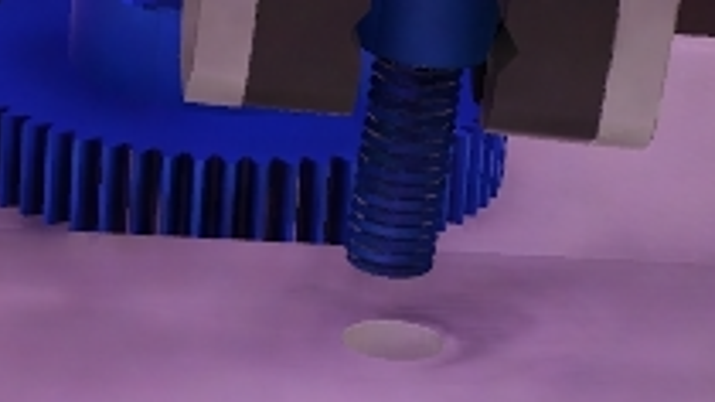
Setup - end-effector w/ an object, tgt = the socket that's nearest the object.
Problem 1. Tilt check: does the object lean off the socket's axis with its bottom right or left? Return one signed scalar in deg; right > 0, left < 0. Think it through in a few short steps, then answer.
Bottom at [388, 260]
20 mm back along its center line: [418, 48]
If it were straight, that would be at [406, 46]
The difference has a component of 12.7 px right
At about 11.48 px/mm, that's 12.7 / 11.48 = 1.1 mm
Its tail end leans asin(1.1 / 20) = 3° that way, so its bottom points left
Answer: -3
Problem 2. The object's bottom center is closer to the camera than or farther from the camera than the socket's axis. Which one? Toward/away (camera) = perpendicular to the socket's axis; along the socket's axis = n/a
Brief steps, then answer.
Bottom at [388, 260], socket at [393, 339]
Gap along the axis ≈ 6.1 mm
Pushed straight in, it lands at [382, 323]
Its miss has a component of 14.3 px farther from the camera
Scale that way ≈ 4.21 px/mm
Offset = 14.3 / 4.21 = 3.4 mm
Answer: Farther
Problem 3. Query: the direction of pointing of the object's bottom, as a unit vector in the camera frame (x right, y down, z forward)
[-0.15, 0.88, 0.44]
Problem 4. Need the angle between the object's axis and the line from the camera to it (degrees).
68 degrees
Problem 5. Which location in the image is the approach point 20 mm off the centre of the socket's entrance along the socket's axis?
[411, 126]
